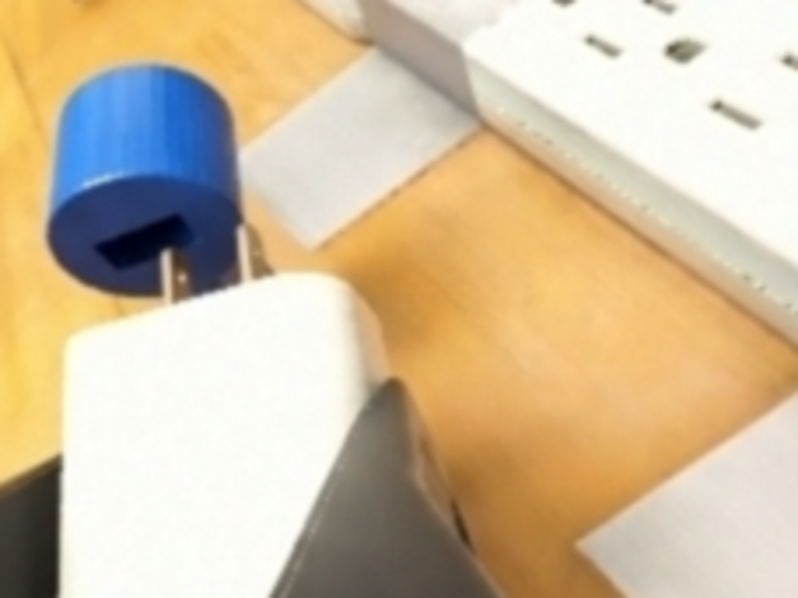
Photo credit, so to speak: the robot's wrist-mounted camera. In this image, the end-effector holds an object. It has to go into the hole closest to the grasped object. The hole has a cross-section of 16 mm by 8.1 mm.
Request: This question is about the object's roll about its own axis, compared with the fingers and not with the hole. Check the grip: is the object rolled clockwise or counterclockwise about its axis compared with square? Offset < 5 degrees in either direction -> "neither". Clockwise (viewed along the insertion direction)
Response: neither
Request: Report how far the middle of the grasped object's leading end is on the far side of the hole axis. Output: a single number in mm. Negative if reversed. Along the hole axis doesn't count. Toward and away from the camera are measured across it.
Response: -4.6
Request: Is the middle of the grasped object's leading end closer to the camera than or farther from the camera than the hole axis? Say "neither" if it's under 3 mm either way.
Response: closer
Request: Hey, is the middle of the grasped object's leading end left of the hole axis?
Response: no
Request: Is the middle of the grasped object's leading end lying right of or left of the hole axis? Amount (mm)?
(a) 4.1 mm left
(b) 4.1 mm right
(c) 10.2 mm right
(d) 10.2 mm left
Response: c
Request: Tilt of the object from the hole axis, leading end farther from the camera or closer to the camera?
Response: closer
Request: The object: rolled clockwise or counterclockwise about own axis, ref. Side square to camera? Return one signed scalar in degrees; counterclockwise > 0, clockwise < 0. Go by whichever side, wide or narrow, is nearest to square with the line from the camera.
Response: 25.5
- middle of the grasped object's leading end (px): (211, 239)
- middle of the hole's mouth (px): (146, 243)
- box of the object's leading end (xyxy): [161, 217, 262, 260]
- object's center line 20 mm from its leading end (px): (221, 364)
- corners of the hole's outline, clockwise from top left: (90, 246), (177, 213), (202, 241), (118, 271)
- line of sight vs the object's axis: 60.0 degrees
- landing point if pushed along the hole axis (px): (210, 223)
